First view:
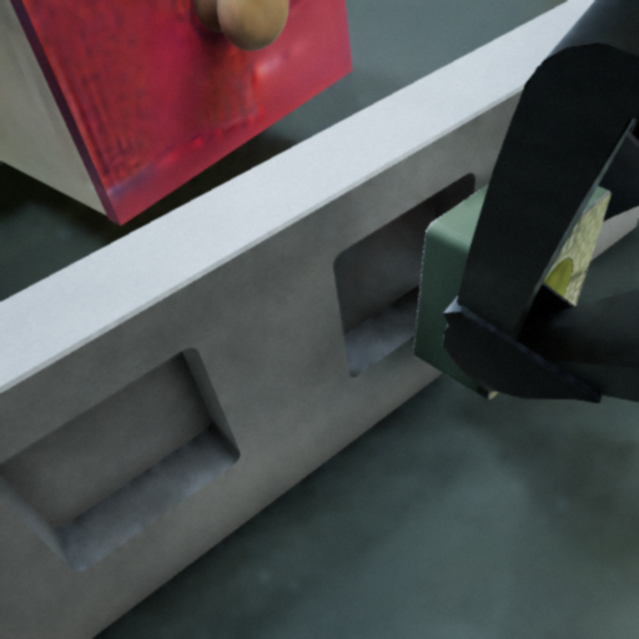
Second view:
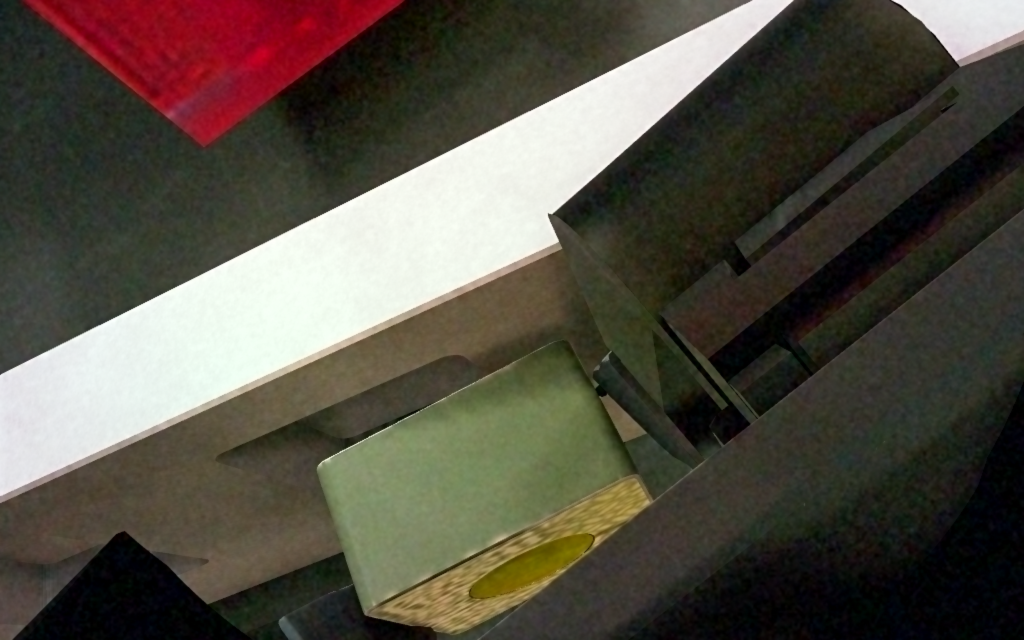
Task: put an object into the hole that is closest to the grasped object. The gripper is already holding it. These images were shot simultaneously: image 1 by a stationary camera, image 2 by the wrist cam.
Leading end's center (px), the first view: (468, 258)
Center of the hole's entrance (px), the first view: (410, 280)
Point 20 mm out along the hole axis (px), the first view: (475, 326)
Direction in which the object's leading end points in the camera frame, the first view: [-0.72, -0.46, 0.53]
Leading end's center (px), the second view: (477, 438)
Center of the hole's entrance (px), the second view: (398, 439)
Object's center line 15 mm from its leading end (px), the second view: (517, 529)
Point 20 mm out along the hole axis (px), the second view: (425, 564)
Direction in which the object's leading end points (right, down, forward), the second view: [-0.39, -0.80, 0.46]
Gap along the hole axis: 5.3 mm
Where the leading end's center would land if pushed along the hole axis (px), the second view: (469, 406)
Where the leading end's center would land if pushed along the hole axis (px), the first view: (451, 248)
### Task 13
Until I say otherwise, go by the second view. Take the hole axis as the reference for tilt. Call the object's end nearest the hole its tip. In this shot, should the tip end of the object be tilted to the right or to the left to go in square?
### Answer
It should be tilted to the right.
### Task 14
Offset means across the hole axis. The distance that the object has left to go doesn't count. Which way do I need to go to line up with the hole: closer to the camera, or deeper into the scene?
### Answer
Deeper into the scene.
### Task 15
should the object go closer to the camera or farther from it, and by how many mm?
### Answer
farther from the camera, 6.2 mm
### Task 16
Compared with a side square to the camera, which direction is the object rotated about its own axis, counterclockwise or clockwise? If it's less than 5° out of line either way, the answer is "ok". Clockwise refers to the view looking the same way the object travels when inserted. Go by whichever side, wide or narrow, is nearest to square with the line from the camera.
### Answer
Counterclockwise
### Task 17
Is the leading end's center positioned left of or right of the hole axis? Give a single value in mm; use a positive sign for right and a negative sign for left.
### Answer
11.7
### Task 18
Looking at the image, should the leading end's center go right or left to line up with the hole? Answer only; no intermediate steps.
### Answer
Left
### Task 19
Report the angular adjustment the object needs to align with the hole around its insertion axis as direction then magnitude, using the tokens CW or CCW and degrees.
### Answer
CCW 8
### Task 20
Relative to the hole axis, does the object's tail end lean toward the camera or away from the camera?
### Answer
Toward
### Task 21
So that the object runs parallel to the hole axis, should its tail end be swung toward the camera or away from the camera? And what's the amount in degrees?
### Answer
2° away
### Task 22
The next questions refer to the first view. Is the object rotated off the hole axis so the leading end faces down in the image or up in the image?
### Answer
Down
